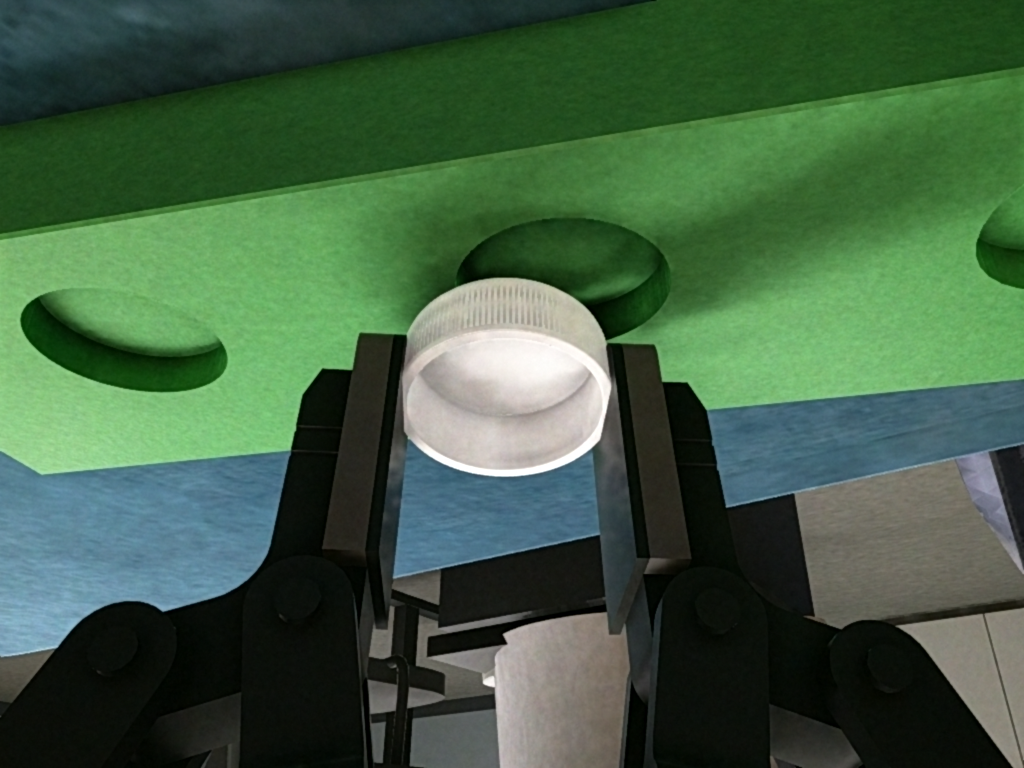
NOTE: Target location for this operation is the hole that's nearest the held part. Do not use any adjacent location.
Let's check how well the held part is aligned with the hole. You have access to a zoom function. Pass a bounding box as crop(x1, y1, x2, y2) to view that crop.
crop(320, 120, 820, 620)
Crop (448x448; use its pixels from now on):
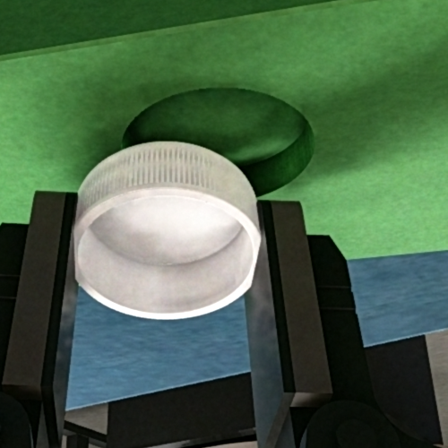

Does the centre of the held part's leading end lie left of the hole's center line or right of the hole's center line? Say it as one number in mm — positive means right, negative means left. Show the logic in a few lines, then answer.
Leading end at (166, 204), hole at (217, 151)
Gap along the axis ≈ 6.2 mm
Pushed straight in, it lands at (166, 175)
Its miss has a component of 51.1 px left
Scale that way ≈ 5.66 px/mm
Offset = 51.1 / 5.66 = 9.0 mm
Final answer: -9.0

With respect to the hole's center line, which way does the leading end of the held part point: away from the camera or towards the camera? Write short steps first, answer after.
If it were straight, the held part would be seen about 58° from end-on
It's seen about 44° from end-on
Its back end leans 58 - 44 = 14° towards the camera, so its leading end points away from the camera
Final answer: away

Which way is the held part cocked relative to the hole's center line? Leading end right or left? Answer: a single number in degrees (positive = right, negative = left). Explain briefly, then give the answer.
Leading end at (166, 204)
10 mm back along its center line: (166, 245)
If it were straight, that would be at (165, 253)
The difference has a component of 1.2 px right
At about 5.91 px/mm, that's 1.2 / 5.91 = 0.2 mm
Its back end leans asin(0.2 / 10) = 1° that way, so its leading end points left
Final answer: -1

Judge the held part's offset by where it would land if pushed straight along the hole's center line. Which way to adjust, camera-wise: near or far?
Near.

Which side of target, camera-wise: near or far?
Far.
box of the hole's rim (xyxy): [121, 87, 314, 203]
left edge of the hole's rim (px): (121, 152)
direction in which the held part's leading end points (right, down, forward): [-0.01, -0.73, 0.69]
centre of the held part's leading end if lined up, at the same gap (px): (218, 181)
